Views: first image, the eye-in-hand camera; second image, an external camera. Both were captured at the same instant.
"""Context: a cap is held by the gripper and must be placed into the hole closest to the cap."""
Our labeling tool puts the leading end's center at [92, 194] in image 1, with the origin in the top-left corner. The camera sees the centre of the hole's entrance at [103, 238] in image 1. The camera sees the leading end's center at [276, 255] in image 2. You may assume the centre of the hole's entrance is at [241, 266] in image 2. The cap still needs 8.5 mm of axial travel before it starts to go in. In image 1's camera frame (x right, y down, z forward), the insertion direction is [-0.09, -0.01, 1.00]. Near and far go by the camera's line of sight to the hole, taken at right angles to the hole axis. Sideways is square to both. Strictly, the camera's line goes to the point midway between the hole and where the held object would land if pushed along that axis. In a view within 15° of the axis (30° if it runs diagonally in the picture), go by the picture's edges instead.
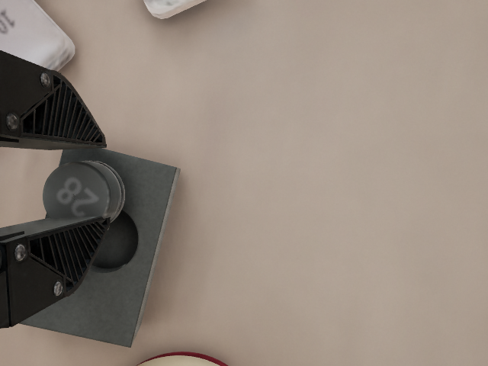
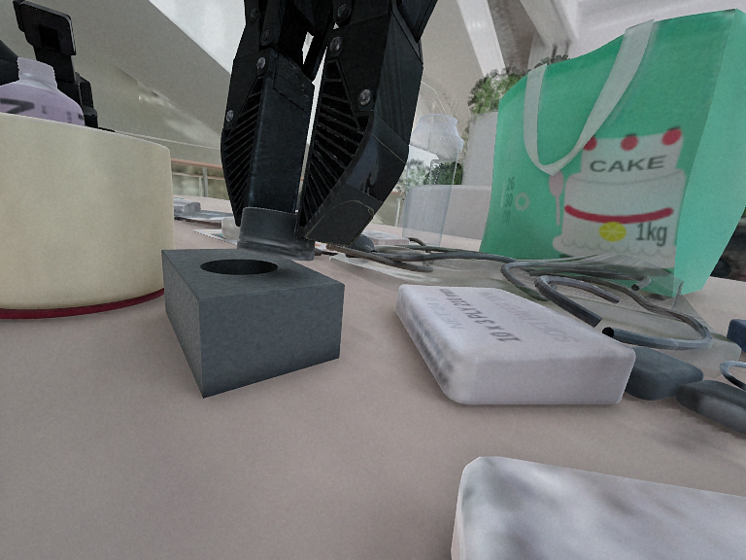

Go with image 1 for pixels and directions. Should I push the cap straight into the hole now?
Not yet. Swing the cap's rear end 9 degrees right, pivoting on its leading end. Shift the cap 3.0 mm right and 21.4 mm down in the image. Then guide it straight in.

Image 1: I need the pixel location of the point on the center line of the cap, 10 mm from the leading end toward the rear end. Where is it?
[82, 195]

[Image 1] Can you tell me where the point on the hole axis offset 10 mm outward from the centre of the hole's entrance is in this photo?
[98, 241]

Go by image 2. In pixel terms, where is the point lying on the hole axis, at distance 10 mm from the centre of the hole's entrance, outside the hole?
[240, 244]

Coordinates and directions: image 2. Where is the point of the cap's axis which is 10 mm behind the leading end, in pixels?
[279, 231]

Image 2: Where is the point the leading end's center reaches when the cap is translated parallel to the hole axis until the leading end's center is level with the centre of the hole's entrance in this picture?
[276, 275]

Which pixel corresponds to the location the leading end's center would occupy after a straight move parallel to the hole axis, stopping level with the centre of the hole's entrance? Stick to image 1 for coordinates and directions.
[97, 193]
